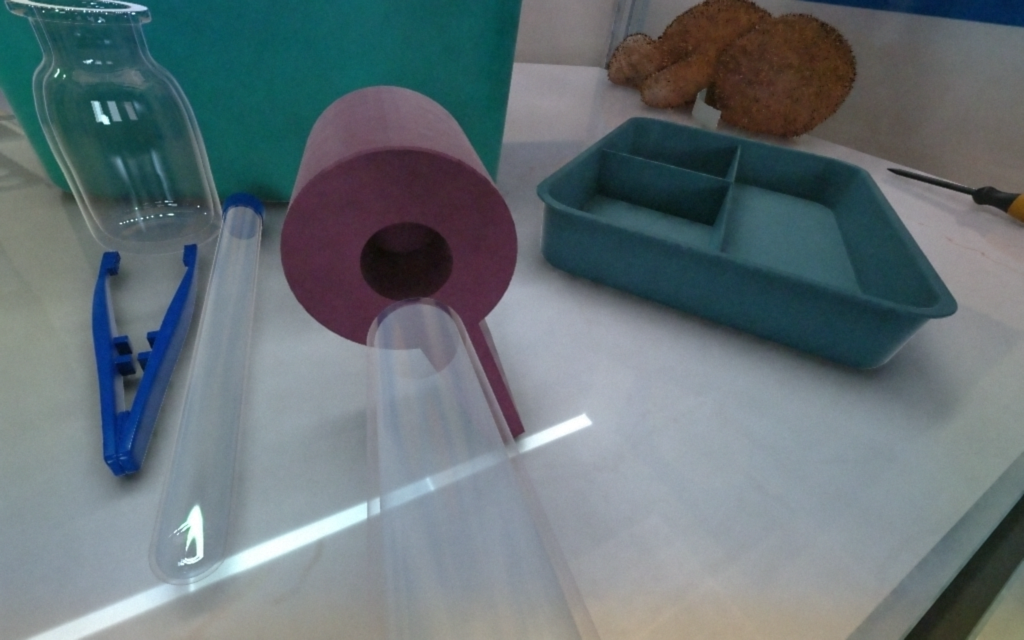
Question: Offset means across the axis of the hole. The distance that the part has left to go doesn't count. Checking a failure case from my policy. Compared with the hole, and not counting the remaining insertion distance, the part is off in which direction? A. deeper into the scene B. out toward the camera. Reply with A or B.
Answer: B
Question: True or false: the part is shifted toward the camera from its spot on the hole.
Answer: True
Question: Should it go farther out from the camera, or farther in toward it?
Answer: Farther out from the camera, 1 mm.
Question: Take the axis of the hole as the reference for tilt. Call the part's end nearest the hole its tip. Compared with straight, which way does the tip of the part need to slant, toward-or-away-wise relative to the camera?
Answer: Toward the camera
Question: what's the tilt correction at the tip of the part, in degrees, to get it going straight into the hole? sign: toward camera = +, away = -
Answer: +12.9°
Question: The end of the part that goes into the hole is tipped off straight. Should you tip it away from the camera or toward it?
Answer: toward
